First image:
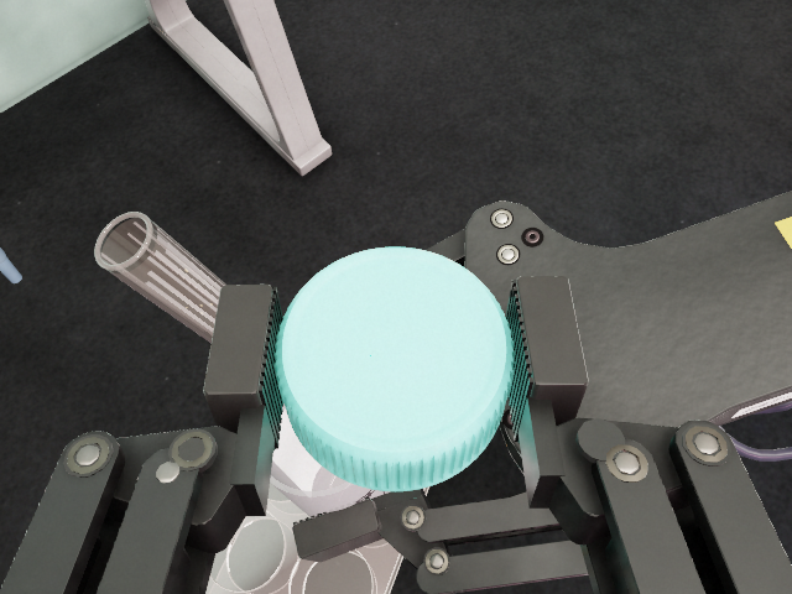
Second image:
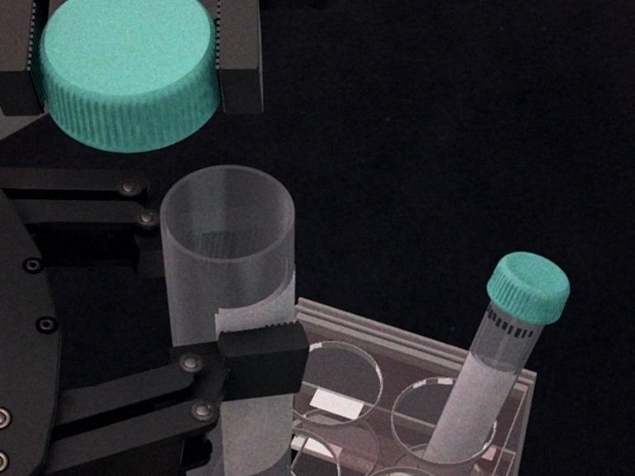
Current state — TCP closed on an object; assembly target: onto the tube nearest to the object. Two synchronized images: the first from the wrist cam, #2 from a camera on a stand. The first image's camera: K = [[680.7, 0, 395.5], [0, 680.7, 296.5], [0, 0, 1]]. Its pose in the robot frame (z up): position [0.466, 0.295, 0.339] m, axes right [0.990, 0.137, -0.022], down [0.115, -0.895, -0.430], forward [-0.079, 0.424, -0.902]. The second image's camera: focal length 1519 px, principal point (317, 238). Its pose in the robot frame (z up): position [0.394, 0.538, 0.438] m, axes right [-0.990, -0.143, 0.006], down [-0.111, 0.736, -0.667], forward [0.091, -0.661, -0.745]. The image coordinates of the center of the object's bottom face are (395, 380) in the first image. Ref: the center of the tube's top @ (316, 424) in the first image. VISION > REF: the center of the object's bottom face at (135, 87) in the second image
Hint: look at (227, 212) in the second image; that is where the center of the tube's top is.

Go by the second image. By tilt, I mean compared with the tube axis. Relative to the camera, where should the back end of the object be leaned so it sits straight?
Away from the camera
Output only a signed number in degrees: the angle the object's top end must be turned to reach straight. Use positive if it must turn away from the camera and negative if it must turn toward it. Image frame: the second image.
3
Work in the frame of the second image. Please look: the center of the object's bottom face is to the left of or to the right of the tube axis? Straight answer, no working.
Left
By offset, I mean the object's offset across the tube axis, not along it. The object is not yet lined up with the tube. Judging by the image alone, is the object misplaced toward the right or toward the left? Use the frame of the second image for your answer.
Toward the left
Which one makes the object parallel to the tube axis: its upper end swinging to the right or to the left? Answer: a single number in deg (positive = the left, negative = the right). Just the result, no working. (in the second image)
-1
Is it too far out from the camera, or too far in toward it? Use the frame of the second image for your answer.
Too far out from the camera, 3.9 mm.
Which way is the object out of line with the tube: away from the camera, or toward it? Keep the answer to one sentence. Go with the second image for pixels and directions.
It is out of line away from the camera.
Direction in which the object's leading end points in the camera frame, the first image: [0.01, 0.49, 0.87]
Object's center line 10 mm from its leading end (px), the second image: (129, 50)
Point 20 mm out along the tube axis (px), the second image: (223, 143)
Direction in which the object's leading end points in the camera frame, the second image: [0.01, 0.62, 0.78]
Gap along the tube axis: 33.2 mm
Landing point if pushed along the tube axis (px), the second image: (148, 205)
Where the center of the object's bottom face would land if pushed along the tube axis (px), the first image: (398, 433)
